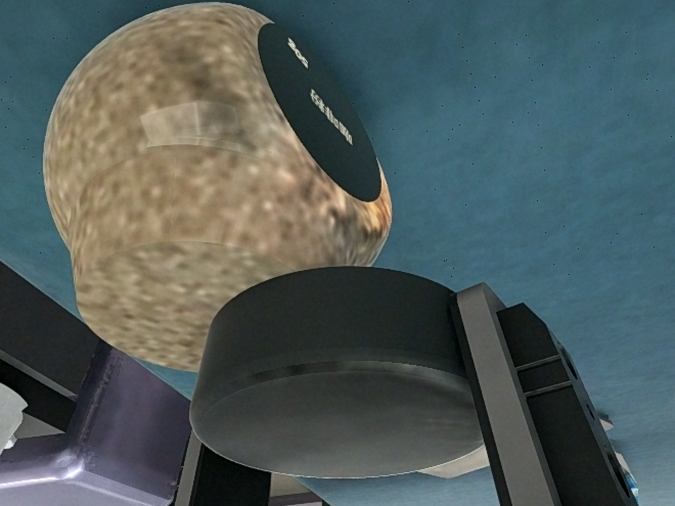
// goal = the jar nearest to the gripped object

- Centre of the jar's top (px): (208,321)
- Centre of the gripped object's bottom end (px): (345,350)
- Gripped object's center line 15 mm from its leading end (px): (347,414)
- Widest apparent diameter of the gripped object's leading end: 274 px
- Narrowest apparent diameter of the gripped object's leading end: 139 px
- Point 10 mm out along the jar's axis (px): (200,363)
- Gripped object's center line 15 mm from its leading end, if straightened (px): (349,415)
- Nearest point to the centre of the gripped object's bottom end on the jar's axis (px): (207,329)

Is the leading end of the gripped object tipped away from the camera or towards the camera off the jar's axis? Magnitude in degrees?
Away, 1°

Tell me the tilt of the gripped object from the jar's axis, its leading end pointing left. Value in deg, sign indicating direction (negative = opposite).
-2

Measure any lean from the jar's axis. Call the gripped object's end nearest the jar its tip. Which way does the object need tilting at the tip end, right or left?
Left

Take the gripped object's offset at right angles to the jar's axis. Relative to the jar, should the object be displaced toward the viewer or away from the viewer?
Toward the viewer

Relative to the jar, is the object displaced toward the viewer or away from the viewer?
Away from the viewer
